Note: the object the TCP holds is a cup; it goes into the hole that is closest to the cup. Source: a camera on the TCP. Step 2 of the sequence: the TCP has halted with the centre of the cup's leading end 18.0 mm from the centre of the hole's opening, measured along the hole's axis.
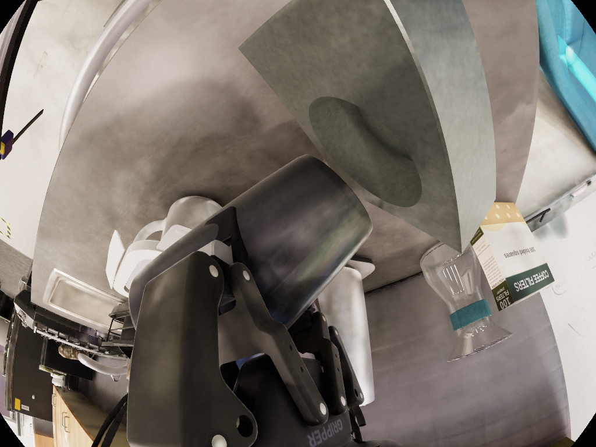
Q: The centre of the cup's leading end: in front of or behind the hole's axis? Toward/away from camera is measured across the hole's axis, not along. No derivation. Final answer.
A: Behind
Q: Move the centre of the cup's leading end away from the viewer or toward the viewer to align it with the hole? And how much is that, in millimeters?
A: Toward, 22 mm
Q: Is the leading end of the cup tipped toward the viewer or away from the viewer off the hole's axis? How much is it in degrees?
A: Toward, 0.6°
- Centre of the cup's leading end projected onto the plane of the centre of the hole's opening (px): (356, 172)
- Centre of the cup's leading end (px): (337, 193)
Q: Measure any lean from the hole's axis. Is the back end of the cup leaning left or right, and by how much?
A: Left, 4.2°
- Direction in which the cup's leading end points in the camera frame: [0.74, -0.67, 0.02]
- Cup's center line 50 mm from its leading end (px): (273, 250)
